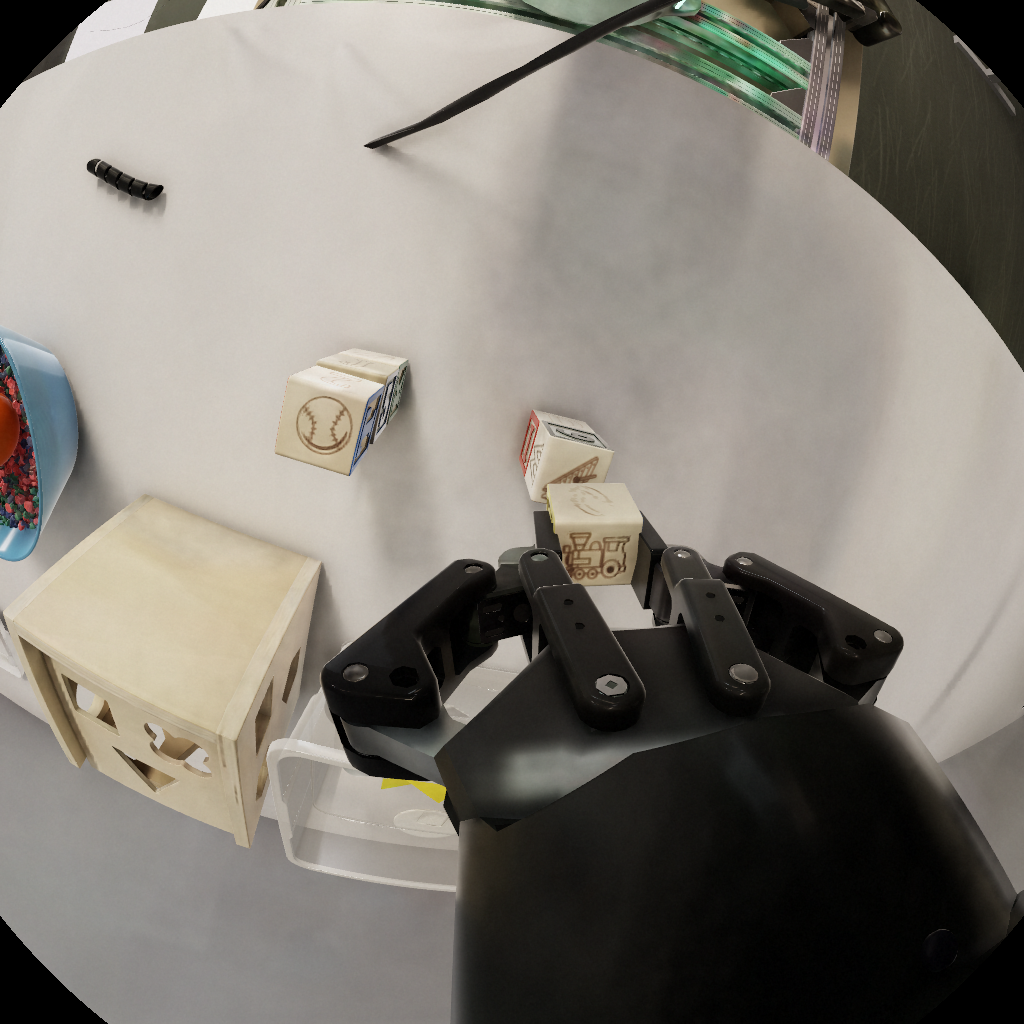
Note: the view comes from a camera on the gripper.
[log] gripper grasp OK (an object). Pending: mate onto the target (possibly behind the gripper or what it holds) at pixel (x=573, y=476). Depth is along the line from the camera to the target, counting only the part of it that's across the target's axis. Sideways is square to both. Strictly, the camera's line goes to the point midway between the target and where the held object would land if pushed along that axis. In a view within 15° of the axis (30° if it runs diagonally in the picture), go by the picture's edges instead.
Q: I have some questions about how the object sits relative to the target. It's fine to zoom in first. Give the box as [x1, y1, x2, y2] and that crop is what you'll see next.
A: [490, 420, 680, 610]
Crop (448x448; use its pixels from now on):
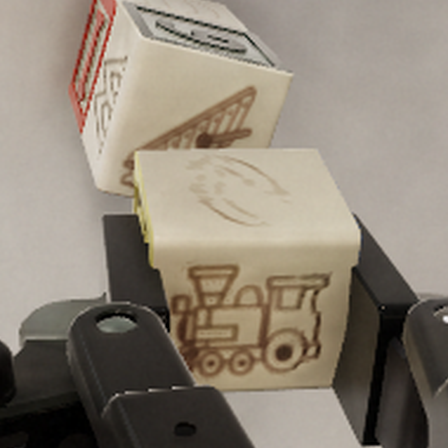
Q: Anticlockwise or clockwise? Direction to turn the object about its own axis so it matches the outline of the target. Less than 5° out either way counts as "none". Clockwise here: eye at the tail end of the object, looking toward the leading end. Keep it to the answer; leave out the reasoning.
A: Clockwise
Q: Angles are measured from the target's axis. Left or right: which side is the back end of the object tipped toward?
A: Left
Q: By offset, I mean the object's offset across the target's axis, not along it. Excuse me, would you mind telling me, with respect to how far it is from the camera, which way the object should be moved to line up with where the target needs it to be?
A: Nearer the camera
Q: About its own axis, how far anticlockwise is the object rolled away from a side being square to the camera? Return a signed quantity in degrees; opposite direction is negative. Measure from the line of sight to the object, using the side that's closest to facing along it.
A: -19
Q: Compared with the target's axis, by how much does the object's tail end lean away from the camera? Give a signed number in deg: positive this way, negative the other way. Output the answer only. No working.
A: 2
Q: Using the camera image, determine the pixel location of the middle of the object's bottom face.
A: [221, 221]
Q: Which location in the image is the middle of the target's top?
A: [196, 133]
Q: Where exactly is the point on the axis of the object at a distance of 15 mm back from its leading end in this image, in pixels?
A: [235, 269]
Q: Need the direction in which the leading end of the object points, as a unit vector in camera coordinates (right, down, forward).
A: [-0.02, -0.49, 0.87]
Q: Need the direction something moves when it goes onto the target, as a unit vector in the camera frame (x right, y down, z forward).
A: [-0.08, -0.42, 0.90]
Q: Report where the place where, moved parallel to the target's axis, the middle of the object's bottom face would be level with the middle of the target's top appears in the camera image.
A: [195, 171]
